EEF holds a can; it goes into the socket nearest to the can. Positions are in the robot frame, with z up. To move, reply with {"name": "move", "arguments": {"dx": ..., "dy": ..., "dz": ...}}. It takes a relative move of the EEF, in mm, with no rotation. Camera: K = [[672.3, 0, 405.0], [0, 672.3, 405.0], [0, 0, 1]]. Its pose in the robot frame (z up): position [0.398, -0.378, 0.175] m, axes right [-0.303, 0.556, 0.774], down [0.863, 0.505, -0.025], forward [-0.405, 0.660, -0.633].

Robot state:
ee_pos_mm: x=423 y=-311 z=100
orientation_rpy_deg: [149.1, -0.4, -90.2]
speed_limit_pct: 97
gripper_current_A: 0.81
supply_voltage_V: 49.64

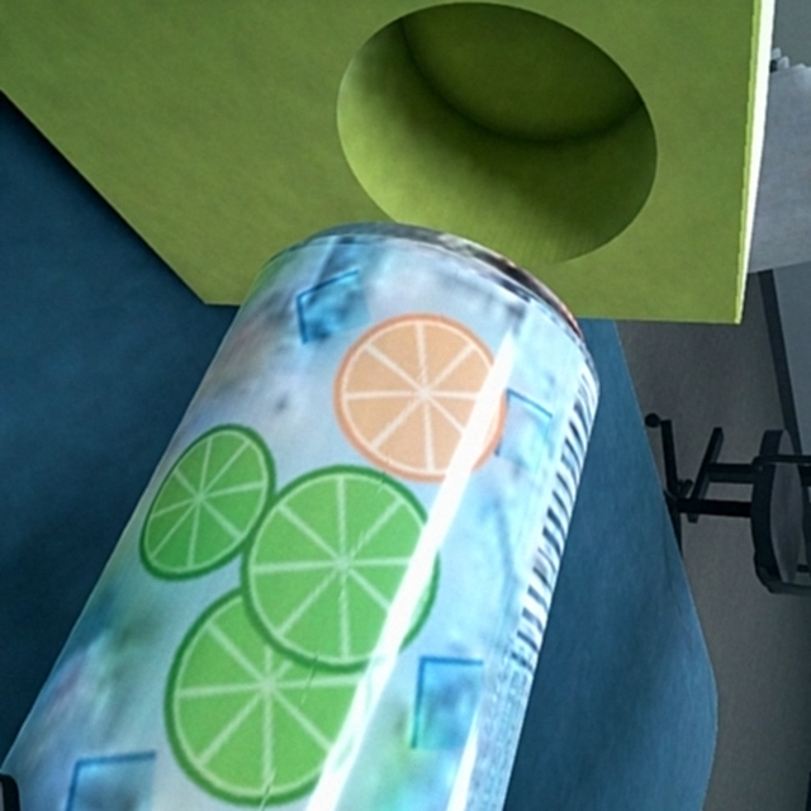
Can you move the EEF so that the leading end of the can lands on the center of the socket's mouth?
{"name": "move", "arguments": {"dx": -35, "dy": -3, "dz": 2}}
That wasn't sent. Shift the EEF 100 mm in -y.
{"name": "move", "arguments": {"dx": 0, "dy": -100, "dz": 0}}
